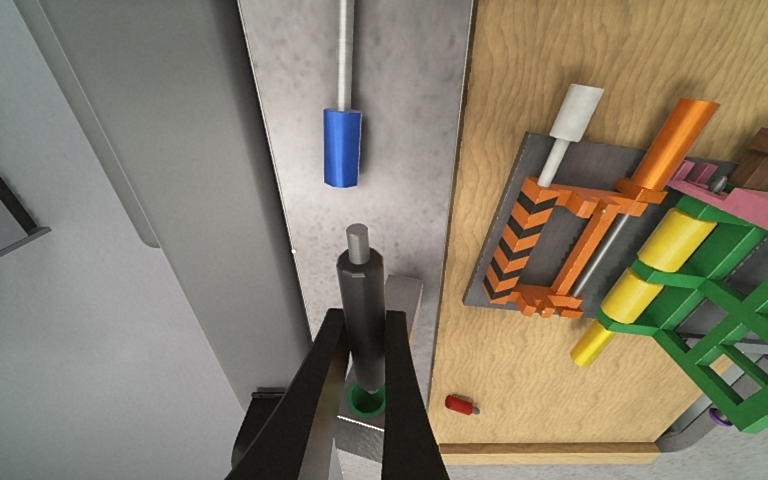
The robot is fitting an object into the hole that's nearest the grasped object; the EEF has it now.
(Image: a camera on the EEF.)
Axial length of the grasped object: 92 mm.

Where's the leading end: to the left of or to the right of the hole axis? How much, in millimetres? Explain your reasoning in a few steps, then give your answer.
Leading end at (372, 387), hole at (367, 395)
Gap along the axis ≈ 14.8 mm
Pushed straight in, it lands at (372, 404)
Its miss has a component of 4.5 px to the right
Scale that way ≈ 1.99 px/mm
Offset = 4.5 / 1.99 = 2.3 mm
=> right, 2.3 mm

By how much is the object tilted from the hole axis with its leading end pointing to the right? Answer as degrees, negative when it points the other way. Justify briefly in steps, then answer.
Leading end at (372, 387)
50 mm back along its center line: (366, 322)
If it were straight, that would be at (373, 311)
The difference has a component of 7.4 px to the left
At about 2.7 px/mm, that's 7.4 / 2.7 = 2.7 mm
Its rear end leans asin(2.7 / 50) = 3° that way, so its leading end points to the right
=> 3

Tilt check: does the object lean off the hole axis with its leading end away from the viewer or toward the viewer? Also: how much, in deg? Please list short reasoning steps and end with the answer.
If it were straight, the object would be seen about 31° from end-on
It's seen about 25° from end-on
Its rear end leans 31 - 25 = 6° toward the viewer, so its leading end points away from the viewer
=> away, 6°

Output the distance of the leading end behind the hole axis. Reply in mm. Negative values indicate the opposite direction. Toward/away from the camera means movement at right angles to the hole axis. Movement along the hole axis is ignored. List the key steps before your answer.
Leading end at (372, 387), hole at (367, 395)
Gap along the axis ≈ 14.8 mm
Pushed straight in, it lands at (372, 404)
Its miss has a component of 8.7 px toward the viewer
Scale that way ≈ 1.99 px/mm
Offset = 8.7 / 1.99 = 4.4 mm
=> -4.4
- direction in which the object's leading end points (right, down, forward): [0.02, 0.79, 0.62]
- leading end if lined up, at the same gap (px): (367, 378)
